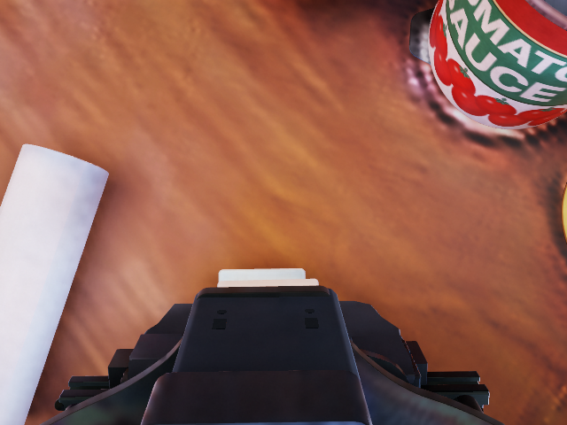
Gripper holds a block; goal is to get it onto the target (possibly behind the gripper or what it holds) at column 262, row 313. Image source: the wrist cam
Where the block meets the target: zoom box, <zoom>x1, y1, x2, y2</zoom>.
<zoom>160, 220, 360, 420</zoom>
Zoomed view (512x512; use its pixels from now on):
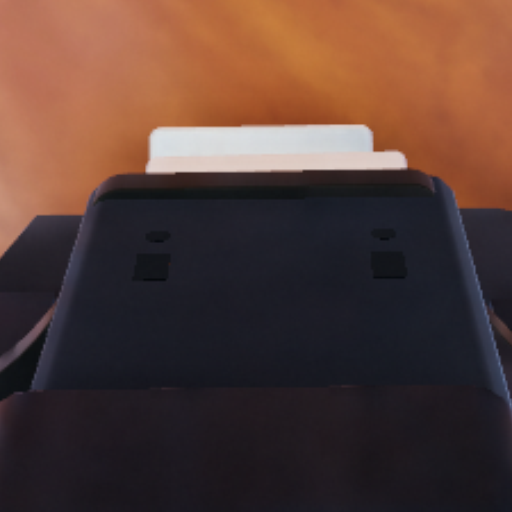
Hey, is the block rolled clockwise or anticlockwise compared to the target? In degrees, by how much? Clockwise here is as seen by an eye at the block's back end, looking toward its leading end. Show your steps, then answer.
Across its leading end, its midline runs from (152, 267) to (405, 261)
Matched to the target, that would run from (152, 265) to (405, 262)
So it's rolled about 1° anticlockwise
Answer: 1 deg anticlockwise
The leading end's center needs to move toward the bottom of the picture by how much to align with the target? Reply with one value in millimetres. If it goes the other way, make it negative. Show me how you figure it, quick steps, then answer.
Leading end at (278, 264), target at (261, 240)
Gap along the axis ≈ 11.4 mm
Pushed straight on, it lands at (279, 259)
Its miss has a component of 19.6 px toward the bottom of the picture
Scale that way ≈ 7.72 px/mm
Offset = 19.6 / 7.72 = 2.5 mm
Answer: -2.5
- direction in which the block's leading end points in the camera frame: [-0.02, -0.24, 0.97]
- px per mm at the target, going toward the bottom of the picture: 7.7
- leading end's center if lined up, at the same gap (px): (259, 243)
